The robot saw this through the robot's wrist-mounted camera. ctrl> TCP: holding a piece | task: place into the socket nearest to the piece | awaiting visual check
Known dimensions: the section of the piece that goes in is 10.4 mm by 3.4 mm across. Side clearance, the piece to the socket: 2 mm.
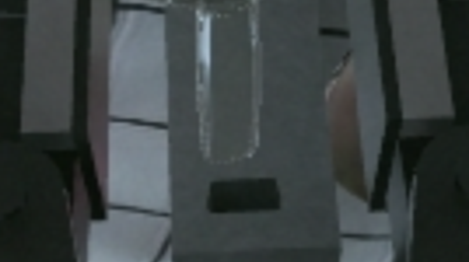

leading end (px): (229, 155)
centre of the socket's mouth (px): (243, 195)
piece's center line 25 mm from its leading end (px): (228, 117)
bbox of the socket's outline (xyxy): [207, 178, 281, 213]
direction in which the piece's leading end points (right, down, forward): [0.04, 0.32, 0.95]
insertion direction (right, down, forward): [0.05, 0.56, 0.83]
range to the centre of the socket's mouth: 26.9 cm
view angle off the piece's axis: 16 deg
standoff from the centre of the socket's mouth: 5.5 mm
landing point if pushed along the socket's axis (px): (229, 170)
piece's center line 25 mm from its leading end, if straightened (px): (227, 83)
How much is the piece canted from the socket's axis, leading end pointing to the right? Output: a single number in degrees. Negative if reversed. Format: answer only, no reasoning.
0
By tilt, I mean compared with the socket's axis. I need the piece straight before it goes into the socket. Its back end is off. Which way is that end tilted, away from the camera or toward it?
Toward the camera.
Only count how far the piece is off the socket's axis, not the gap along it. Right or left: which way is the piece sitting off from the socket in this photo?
left
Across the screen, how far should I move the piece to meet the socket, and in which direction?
2.6 mm to the right
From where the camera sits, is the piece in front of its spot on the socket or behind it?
behind
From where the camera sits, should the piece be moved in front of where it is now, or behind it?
in front
